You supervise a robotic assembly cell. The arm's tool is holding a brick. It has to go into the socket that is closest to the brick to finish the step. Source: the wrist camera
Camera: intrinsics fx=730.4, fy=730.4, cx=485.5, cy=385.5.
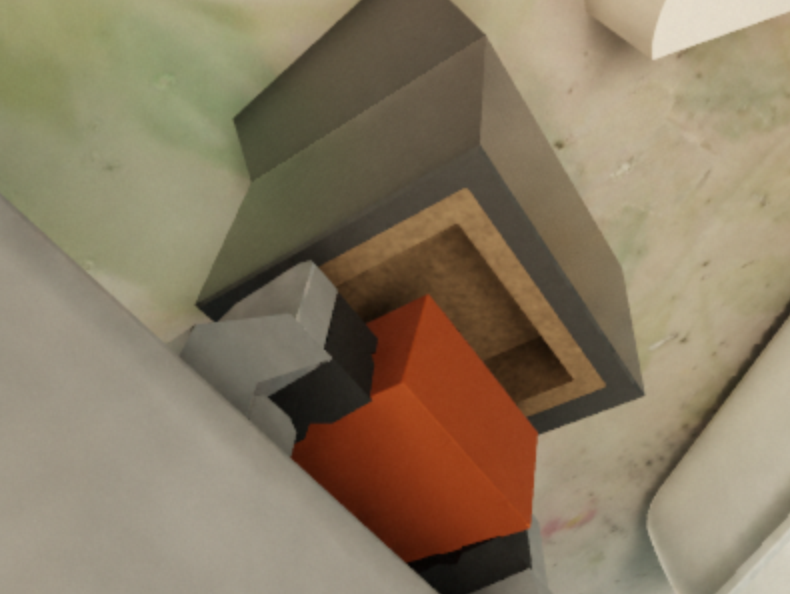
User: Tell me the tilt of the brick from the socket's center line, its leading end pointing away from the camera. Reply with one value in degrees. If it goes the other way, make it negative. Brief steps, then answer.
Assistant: If it were straight, the brick would be seen about 46° from end-on
It's seen about 43° from end-on
Its tail end leans 46 - 43 = 3° towards the camera, so its leading end points away from the camera
=> 3

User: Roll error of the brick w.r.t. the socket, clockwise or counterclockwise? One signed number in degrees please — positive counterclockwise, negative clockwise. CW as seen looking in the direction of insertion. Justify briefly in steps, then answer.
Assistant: Across its leading end, its midline runs from (362, 325) to (455, 431)
Matched to the socket, that would run from (363, 325) to (454, 432)
So it's rolled about 1° counterclockwise
=> 1

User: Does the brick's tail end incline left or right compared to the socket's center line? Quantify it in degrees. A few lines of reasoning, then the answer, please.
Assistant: Leading end at (411, 381)
20 mm back along its center line: (387, 471)
If it were straight, that would be at (399, 478)
The difference has a component of 13.2 px left
At about 6.82 px/mm, that's 13.2 / 6.82 = 1.9 mm
Its tail end leans asin(1.9 / 20) = 5° that way, so its leading end points right
=> left, 5°

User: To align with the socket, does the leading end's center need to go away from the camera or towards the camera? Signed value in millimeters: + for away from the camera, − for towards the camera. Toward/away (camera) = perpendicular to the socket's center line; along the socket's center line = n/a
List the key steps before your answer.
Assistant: Leading end at (411, 381), socket at (425, 352)
Gap along the axis ≈ 2.0 mm
Pushed straight in, it lands at (412, 373)
Its miss has a component of 22.1 px away from the camera
Scale that way ≈ 4.27 px/mm
Offset = 22.1 / 4.27 = 5.2 mm
=> -5.2
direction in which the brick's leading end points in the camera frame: [0.11, -0.67, 0.74]
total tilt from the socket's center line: 6°
